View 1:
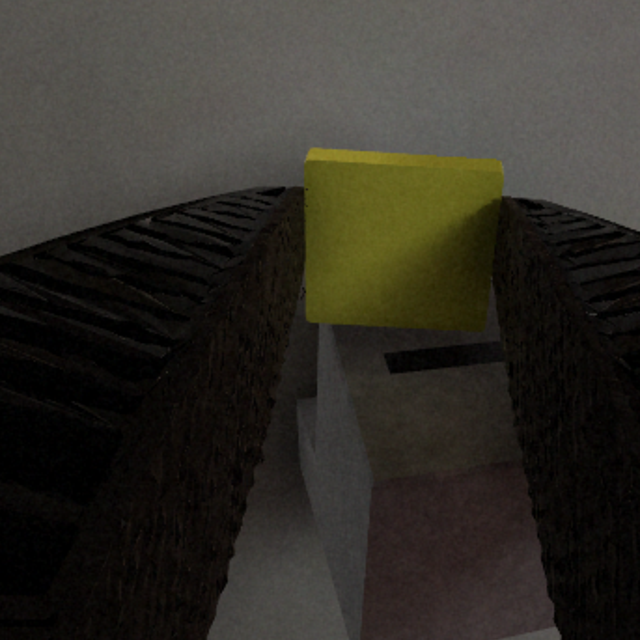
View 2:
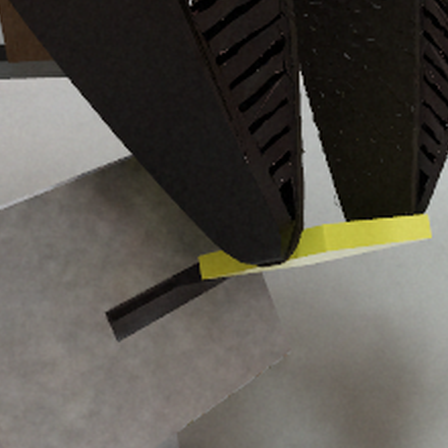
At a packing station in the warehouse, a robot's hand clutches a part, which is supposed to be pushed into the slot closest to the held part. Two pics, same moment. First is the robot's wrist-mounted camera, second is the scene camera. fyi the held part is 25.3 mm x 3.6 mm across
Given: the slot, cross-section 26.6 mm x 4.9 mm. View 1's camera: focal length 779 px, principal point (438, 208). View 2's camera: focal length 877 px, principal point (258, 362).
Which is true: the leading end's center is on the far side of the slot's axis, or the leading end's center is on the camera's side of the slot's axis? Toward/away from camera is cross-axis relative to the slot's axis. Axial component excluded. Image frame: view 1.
Camera's side
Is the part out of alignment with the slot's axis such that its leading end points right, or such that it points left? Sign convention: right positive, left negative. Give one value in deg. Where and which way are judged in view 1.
1
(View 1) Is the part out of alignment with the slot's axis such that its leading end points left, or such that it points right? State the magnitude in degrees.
Right, 1°
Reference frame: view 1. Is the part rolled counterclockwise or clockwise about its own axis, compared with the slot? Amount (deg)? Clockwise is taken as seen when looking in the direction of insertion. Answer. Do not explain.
Clockwise, 16°
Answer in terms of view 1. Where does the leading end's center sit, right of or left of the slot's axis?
Left
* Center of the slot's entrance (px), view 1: (472, 354)
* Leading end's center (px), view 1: (396, 319)
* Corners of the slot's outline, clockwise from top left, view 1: (382, 353), (546, 336), (558, 355), (390, 374)
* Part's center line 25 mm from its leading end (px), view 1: (405, 161)
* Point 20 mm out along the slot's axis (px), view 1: (488, 239)
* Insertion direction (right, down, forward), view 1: [-0.09, 0.88, 0.46]
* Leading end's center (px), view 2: (256, 260)
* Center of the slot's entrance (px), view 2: (173, 292)
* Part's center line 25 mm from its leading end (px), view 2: (380, 231)
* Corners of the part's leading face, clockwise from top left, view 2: (196, 256), (305, 243), (309, 264), (200, 280)
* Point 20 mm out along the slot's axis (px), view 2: (261, 276)
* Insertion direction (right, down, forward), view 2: [-0.69, 0.06, 0.72]
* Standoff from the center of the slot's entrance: 7 mm
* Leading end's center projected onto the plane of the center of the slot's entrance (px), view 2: (225, 267)
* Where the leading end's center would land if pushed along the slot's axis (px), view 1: (392, 360)
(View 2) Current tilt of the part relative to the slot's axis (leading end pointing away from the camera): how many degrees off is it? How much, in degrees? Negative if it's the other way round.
-1
